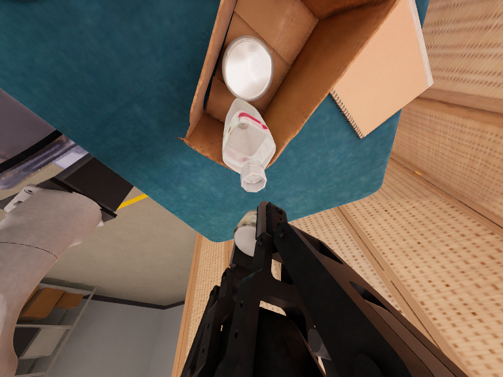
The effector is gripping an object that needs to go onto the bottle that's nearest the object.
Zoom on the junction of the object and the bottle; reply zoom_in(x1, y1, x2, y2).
zoom_in(200, 140, 310, 250)
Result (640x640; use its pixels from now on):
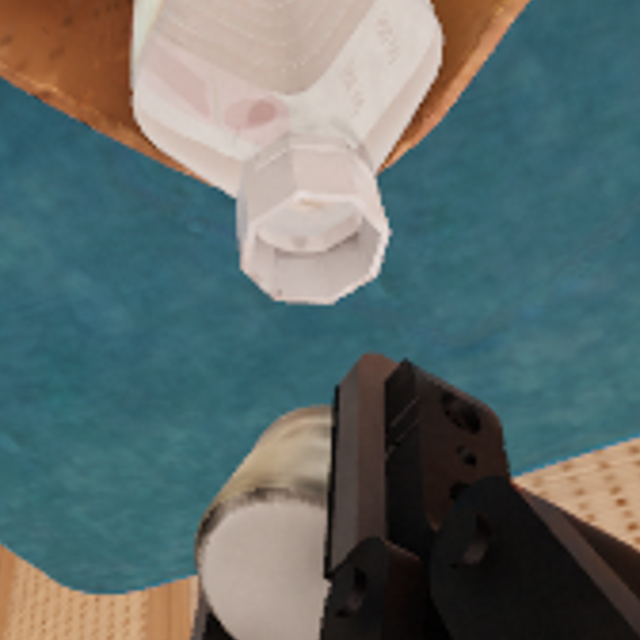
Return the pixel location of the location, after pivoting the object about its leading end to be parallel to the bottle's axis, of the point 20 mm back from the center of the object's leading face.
(367, 624)
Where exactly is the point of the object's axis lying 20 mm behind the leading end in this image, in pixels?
(299, 583)
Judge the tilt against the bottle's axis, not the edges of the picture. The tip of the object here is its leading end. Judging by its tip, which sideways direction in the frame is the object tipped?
Right
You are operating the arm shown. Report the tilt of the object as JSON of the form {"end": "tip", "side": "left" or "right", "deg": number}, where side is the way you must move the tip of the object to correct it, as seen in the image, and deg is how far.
{"end": "tip", "side": "left", "deg": 23}
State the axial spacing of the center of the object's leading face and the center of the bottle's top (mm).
39.2 mm
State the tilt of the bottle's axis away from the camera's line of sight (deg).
40°
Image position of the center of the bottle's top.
(314, 250)
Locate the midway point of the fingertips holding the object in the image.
(340, 498)
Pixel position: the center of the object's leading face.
(345, 499)
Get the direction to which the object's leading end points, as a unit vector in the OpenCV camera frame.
[0.35, -0.34, 0.87]
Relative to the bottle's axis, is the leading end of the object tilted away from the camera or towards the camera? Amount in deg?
Away, 25°
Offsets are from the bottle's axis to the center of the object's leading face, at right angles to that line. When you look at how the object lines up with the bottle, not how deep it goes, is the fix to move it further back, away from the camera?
No
